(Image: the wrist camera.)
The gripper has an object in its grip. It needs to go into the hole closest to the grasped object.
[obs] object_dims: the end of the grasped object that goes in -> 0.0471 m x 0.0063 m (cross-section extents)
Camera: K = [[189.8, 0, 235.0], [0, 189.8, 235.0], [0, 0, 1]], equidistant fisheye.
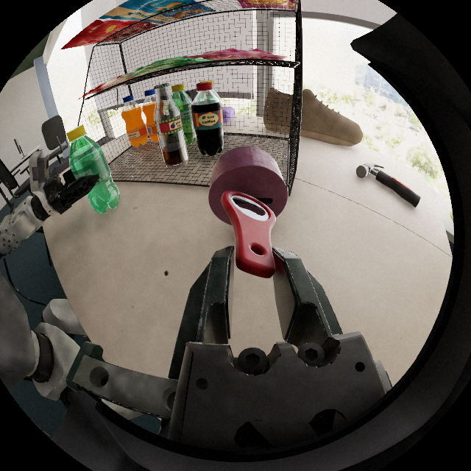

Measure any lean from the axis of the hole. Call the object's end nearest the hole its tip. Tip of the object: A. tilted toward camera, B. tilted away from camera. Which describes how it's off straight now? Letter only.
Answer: B

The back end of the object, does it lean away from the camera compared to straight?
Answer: No

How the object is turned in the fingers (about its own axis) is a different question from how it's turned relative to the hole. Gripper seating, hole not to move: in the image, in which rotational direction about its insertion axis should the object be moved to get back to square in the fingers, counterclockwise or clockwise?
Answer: Counterclockwise

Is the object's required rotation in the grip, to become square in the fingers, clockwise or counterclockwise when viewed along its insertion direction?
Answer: Counterclockwise

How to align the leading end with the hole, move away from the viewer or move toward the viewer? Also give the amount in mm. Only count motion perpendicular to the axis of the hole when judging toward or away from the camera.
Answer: away, 11 mm

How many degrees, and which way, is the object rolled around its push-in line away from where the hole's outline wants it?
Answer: 23° clockwise.

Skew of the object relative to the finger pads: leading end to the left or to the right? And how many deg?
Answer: 0°
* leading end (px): x=247, y=197
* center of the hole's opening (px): x=248, y=200
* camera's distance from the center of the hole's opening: 18.7 cm
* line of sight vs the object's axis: 21°
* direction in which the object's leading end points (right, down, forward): [0.01, -0.54, 0.84]
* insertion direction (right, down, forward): [-0.02, -0.75, 0.66]
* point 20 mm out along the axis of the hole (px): x=250, y=214
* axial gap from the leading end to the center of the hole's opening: 8 mm
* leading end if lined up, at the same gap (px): x=249, y=205
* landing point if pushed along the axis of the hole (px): x=247, y=192
